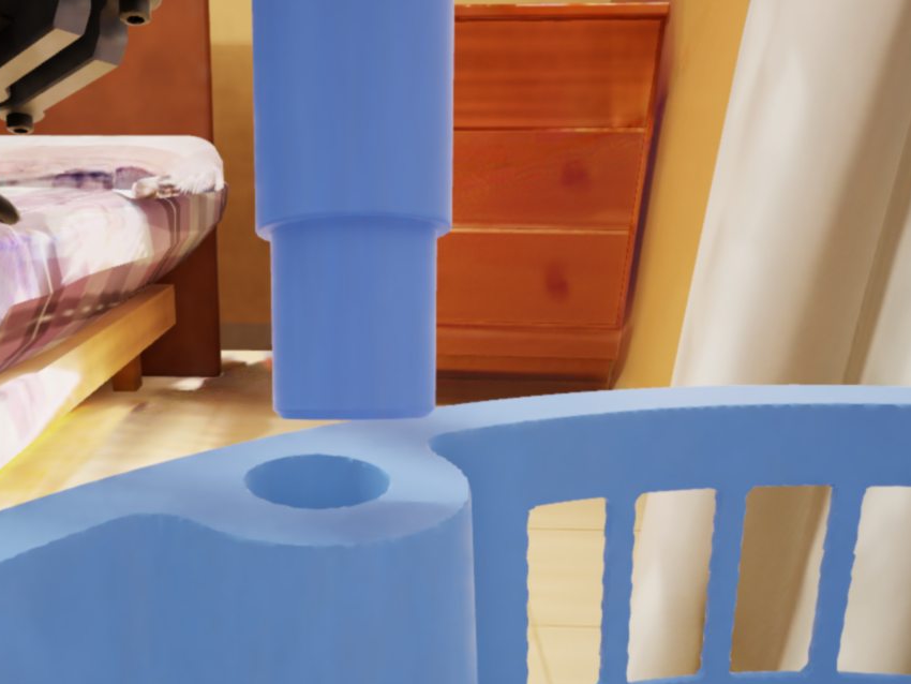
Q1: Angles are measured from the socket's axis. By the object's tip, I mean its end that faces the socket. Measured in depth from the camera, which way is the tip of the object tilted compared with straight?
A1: Toward the camera

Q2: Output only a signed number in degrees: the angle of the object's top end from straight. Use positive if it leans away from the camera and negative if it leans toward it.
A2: 15.9

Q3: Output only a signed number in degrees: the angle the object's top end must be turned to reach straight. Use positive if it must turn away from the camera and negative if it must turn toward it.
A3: -15.9

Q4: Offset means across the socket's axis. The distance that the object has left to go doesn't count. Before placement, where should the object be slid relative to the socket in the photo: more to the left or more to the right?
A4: It should be slid more to the left.

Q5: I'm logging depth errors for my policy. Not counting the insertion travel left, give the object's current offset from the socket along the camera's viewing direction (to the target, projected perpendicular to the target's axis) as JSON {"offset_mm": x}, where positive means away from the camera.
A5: {"offset_mm": -11.1}

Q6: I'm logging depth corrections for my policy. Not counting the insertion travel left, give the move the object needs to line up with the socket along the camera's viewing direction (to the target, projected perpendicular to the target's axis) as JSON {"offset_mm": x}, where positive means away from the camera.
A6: {"offset_mm": 11.1}

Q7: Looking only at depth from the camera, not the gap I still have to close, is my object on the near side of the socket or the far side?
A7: It's on the near side.
